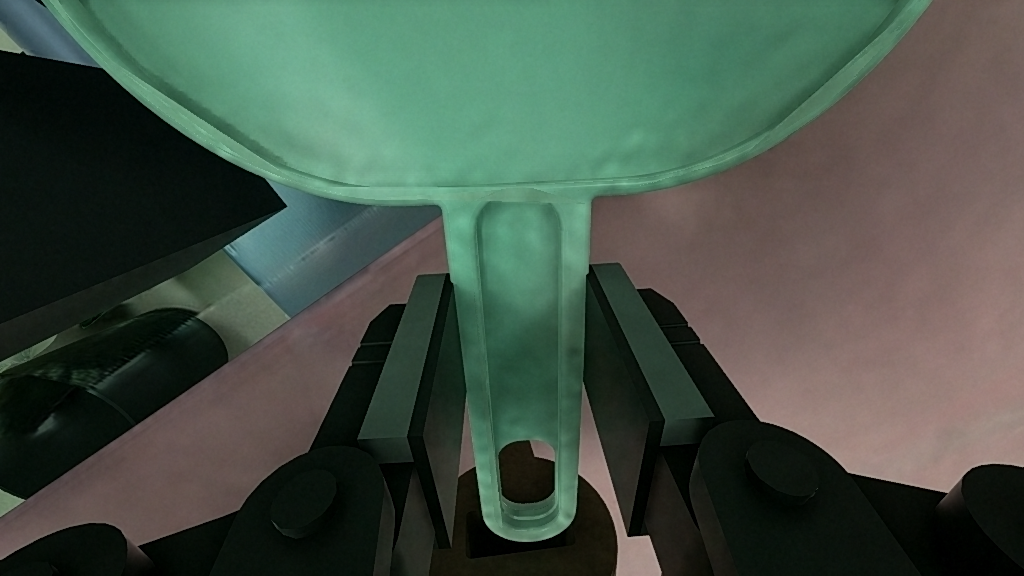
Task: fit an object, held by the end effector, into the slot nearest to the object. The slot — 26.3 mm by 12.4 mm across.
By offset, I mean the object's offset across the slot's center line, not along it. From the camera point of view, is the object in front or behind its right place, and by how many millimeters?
In front, 2 mm
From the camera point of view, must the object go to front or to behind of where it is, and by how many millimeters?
To behind, 2 mm
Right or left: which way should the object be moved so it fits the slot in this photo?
left
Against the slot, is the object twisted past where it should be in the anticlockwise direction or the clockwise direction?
clockwise
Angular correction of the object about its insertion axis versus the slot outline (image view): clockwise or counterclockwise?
counterclockwise
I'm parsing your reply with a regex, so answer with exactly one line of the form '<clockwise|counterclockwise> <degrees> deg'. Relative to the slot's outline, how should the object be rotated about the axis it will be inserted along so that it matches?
counterclockwise 4.4 deg
